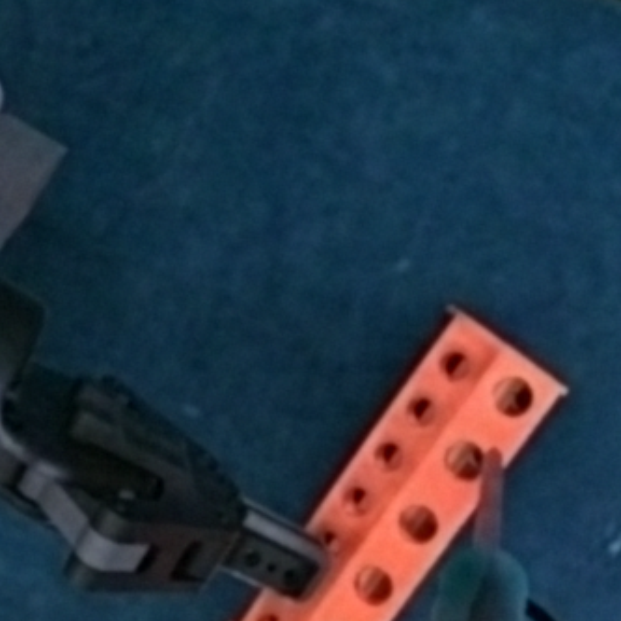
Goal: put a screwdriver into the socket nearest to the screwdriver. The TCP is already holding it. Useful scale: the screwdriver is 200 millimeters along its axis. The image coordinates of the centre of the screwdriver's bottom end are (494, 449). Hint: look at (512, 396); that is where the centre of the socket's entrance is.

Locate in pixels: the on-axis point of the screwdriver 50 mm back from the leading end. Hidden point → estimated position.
(489, 509)
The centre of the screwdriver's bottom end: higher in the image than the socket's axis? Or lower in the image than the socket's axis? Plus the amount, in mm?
lower, 15.6 mm
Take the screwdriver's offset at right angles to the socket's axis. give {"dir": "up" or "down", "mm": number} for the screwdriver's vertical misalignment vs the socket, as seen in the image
{"dir": "down", "mm": 15.6}
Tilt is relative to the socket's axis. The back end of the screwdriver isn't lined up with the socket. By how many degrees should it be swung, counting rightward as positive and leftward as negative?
-4°
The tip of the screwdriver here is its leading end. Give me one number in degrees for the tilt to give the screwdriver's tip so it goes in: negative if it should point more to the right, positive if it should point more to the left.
-4°
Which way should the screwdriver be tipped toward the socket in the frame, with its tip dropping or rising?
dropping
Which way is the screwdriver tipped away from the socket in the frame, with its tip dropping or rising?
rising
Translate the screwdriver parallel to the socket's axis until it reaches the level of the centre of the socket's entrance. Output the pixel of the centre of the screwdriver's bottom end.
(497, 447)
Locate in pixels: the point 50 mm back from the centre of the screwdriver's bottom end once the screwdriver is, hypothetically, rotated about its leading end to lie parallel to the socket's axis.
(475, 460)
